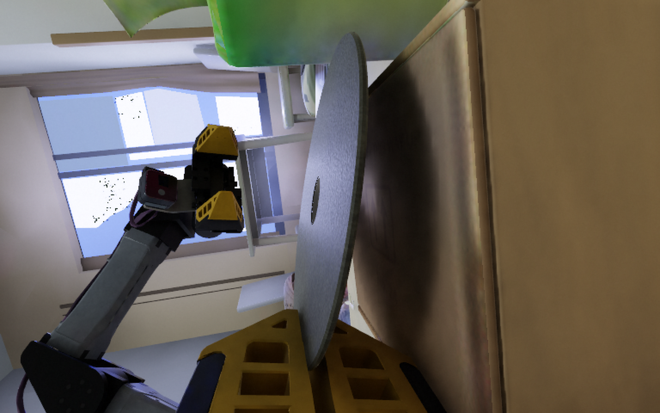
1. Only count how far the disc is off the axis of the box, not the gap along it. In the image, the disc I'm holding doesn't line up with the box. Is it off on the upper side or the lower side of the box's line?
upper
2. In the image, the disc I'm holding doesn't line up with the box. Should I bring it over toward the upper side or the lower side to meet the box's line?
lower
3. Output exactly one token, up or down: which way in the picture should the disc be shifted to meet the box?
down
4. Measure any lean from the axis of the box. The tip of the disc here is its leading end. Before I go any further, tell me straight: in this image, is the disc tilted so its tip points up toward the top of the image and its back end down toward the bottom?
No
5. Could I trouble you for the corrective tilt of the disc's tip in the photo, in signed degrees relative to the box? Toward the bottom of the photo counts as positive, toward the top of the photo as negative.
-14°
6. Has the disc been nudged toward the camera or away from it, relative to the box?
Away from it
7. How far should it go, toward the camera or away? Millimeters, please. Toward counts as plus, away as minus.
+5 mm
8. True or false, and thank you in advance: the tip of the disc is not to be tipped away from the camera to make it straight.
True
